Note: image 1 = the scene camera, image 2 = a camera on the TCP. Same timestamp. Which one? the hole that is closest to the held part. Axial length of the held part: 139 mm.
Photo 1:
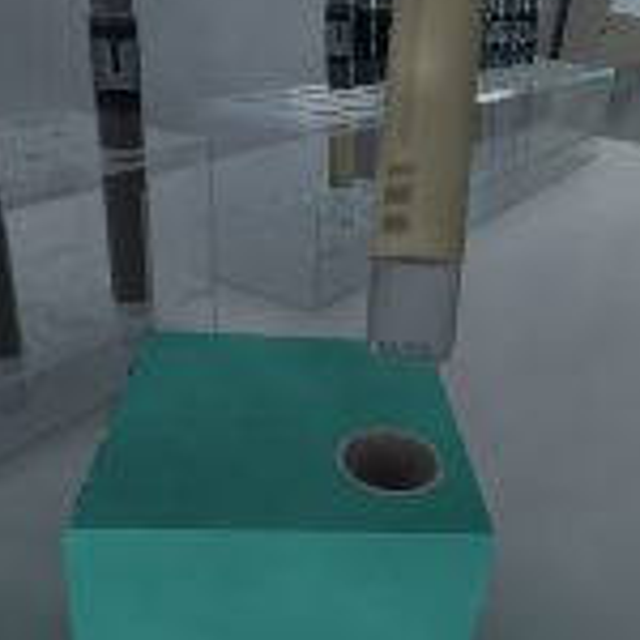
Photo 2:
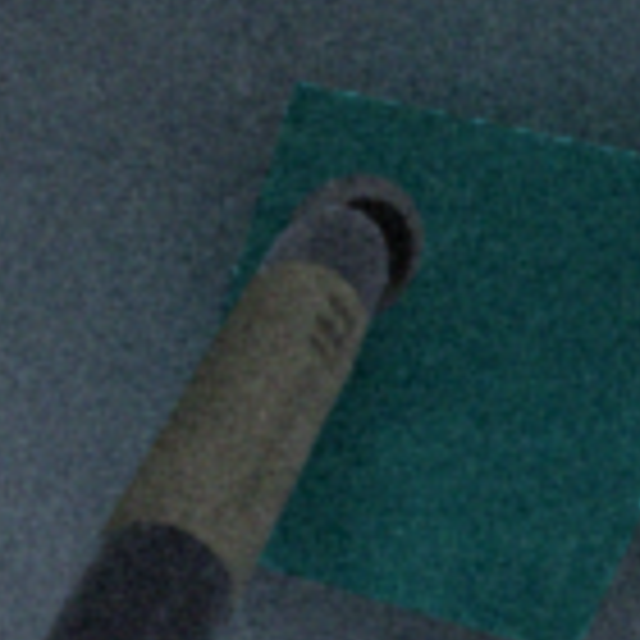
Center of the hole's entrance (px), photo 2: (349, 251)
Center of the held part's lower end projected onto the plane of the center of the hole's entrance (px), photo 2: (341, 256)
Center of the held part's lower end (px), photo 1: (407, 364)
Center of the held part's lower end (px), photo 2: (335, 254)
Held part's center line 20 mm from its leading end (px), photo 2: (264, 387)
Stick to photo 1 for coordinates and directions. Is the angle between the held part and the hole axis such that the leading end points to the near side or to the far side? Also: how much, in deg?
29.0° to the near side
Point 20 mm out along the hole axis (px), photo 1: (413, 298)
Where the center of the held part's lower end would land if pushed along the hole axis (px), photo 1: (394, 456)
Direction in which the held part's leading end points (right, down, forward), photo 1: [-0.09, 0.99, -0.07]
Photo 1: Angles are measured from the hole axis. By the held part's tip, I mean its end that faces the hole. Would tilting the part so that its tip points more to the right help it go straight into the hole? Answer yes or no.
no
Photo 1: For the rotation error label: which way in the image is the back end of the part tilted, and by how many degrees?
Left, 3.0°
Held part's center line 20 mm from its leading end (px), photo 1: (423, 179)
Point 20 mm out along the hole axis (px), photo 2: (339, 246)
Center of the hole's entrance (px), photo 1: (390, 459)
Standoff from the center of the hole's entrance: 12 mm
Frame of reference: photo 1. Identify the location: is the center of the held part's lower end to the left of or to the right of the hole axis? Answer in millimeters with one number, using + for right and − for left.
0
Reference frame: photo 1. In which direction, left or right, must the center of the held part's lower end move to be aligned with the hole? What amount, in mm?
0 mm
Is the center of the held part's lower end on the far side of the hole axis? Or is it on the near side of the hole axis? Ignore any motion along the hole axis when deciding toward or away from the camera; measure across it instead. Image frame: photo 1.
Far side
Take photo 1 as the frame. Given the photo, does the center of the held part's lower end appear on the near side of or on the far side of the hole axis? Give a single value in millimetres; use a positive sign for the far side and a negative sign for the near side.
1
